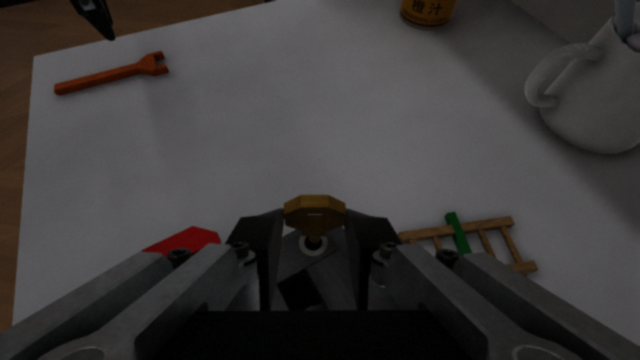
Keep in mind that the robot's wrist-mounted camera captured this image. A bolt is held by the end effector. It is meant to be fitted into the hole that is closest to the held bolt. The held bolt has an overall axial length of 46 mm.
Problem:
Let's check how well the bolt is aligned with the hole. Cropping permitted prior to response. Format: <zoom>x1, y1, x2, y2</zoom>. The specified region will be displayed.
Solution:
<zoom>270, 170, 370, 270</zoom>
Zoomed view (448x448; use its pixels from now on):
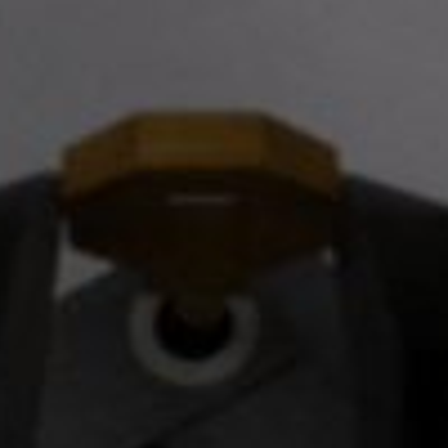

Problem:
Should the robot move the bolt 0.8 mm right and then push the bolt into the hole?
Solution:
No. That move goes the wrong way. Tilt the bolt's top 3° away from the camera, pivoting on its leading end. Move the bolt 0.8 mm left. Then guide it straight in.

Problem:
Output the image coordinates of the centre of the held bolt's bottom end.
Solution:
(200,315)

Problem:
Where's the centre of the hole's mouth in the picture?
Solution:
(193,323)

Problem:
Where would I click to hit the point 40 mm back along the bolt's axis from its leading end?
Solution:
(200,165)

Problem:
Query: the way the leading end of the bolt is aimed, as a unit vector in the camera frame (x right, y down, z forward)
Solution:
[-0.01, 0.50, 0.86]

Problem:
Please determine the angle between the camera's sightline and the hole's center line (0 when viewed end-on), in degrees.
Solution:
22°

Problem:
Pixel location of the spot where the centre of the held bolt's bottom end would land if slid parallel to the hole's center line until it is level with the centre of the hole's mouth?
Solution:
(201,320)

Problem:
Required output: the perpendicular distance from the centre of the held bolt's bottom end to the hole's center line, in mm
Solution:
0.9 mm
